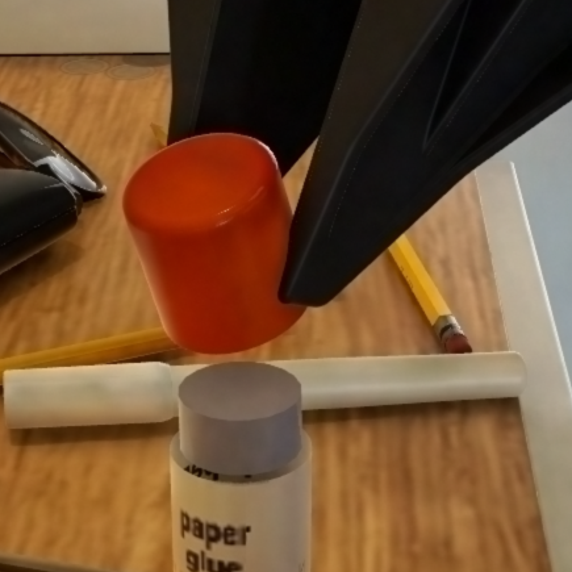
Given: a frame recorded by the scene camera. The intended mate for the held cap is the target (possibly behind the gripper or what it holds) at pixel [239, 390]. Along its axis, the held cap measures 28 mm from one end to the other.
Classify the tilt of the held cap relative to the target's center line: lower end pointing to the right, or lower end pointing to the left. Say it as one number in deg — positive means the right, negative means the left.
14
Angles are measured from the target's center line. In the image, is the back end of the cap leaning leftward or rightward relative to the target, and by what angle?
Leftward, 14°
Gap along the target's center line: 17.1 mm
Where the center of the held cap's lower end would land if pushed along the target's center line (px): (239, 389)
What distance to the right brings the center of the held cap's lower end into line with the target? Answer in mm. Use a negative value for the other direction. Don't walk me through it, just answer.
0.0
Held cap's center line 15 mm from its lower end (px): (214, 235)
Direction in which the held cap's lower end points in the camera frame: [0.28, 0.75, 0.60]
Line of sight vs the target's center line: 61°
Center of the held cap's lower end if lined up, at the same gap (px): (237, 302)
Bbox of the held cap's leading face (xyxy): [162, 252, 312, 355]
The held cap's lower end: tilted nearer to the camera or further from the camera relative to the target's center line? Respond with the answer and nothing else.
Further
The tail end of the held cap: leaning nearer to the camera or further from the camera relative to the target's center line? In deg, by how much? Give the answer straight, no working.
13° nearer
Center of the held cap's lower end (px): (237, 302)
